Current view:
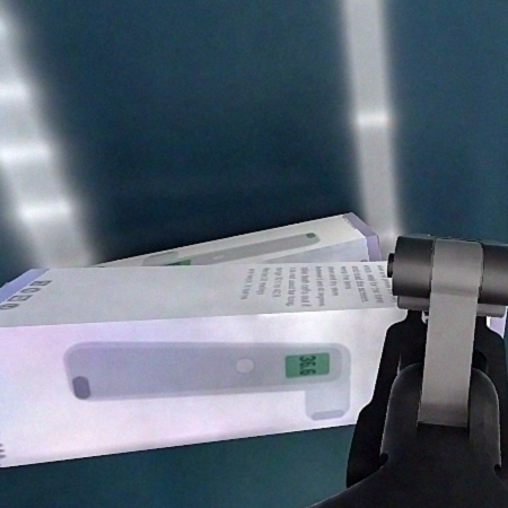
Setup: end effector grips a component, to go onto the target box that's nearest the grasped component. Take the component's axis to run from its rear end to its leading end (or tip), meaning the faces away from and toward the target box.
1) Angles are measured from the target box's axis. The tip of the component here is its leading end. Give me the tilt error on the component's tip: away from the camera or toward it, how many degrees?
Away from the camera, 2.2°

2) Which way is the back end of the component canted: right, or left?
It's canted left.

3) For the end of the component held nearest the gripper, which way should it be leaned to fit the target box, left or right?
right

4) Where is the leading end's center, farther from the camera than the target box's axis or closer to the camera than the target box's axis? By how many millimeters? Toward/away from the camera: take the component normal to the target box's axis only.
Closer, 11.0 mm

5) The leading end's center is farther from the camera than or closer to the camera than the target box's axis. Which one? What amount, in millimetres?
Closer, 11.0 mm

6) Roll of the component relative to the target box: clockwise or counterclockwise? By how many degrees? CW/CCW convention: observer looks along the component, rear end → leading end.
Clockwise, 9.7 degrees
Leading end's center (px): (277, 314)
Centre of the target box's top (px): (214, 319)
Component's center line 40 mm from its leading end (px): (272, 365)
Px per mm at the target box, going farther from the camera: 1.9
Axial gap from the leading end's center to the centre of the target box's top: 27.9 mm
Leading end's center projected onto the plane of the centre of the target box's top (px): (269, 288)
